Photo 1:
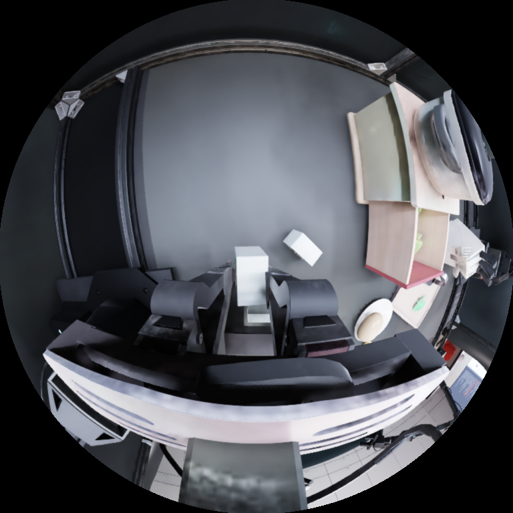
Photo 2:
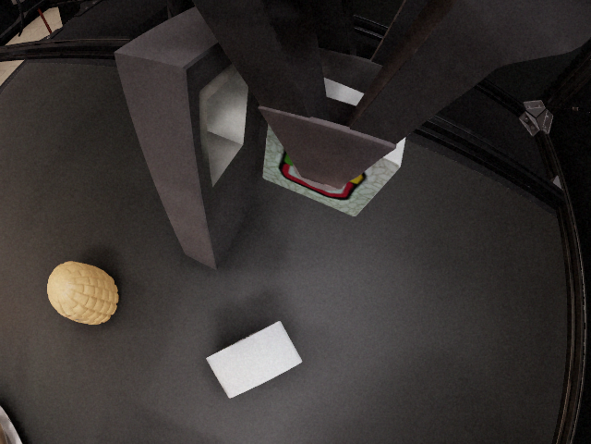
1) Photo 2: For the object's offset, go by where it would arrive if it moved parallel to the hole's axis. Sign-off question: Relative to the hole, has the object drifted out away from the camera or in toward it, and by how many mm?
Out away from the camera, 8.5 mm
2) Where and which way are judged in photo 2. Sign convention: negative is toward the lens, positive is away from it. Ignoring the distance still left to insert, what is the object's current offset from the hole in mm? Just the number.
8.5
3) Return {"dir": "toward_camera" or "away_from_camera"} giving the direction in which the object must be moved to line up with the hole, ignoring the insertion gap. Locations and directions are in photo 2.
{"dir": "toward_camera"}
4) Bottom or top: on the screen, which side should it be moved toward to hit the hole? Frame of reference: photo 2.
bottom
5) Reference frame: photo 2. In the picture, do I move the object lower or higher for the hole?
Move it lower in the picture.
